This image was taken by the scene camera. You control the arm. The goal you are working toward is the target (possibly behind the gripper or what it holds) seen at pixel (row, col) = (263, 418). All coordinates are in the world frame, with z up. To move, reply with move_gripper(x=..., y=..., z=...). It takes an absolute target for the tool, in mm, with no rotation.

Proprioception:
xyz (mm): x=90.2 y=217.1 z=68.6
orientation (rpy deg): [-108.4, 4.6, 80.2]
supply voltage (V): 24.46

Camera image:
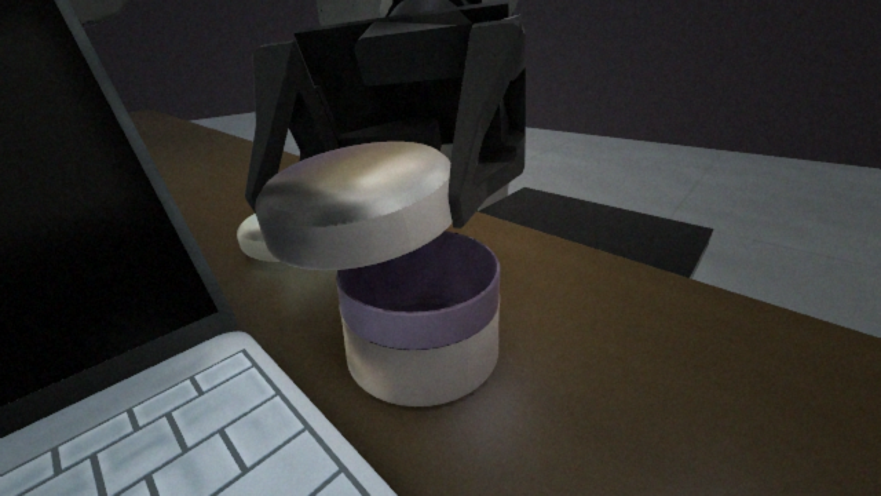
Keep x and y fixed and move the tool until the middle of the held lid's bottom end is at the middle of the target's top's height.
move_gripper(x=90.2, y=217.1, z=49.4)
